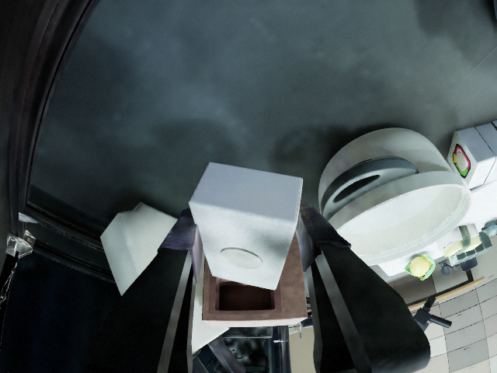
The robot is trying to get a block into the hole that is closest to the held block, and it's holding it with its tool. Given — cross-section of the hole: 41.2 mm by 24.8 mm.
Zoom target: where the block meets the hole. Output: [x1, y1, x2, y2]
[140, 153, 360, 373]
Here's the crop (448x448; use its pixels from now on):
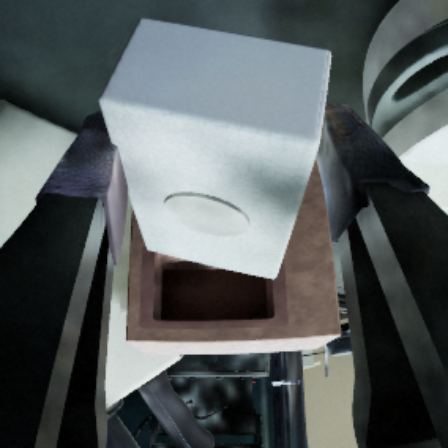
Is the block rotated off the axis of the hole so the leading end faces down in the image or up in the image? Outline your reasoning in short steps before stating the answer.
Leading end at (218, 232)
50 mm back along its center line: (219, 140)
If it were straight, that would be at (218, 154)
The difference has a component of 14.3 px up in the image
At about 4.23 px/mm, that's 14.3 / 4.23 = 3.4 mm
Its rear end leans asin(3.4 / 50) = 4° that way, so its leading end points down in the image
So: down
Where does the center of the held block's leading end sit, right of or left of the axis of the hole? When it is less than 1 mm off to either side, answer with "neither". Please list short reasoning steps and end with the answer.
Leading end at (218, 232), hole at (213, 286)
Gap along the axis ≈ 31.8 mm
Pushed straight in, it lands at (219, 261)
Its miss has a component of 5.8 px right
Scale that way ≈ 2.87 px/mm
Offset = 5.8 / 2.87 = 2.0 mm
So: right
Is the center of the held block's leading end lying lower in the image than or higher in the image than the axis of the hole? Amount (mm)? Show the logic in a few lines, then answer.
Leading end at (218, 232), hole at (213, 286)
Gap along the axis ≈ 31.8 mm
Pushed straight in, it lands at (219, 261)
Its miss has a component of 25.1 px up in the image
Scale that way ≈ 2.72 px/mm
Offset = 25.1 / 2.72 = 9.2 mm
So: higher, 9.2 mm
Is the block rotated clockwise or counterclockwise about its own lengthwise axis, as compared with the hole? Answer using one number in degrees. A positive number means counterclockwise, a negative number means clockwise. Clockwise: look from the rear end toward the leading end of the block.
-15
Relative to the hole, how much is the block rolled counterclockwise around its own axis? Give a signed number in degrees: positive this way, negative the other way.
-15
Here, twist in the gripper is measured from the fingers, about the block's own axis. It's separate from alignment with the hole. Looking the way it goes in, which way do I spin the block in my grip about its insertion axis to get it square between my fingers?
Counterclockwise
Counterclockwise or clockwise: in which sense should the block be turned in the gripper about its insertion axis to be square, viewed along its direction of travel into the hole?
Counterclockwise
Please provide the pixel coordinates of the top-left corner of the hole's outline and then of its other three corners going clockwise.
(154, 252), (270, 250), (274, 318), (153, 320)
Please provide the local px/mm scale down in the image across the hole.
2.8
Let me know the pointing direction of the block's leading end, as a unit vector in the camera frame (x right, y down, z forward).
[0.00, 0.66, 0.75]
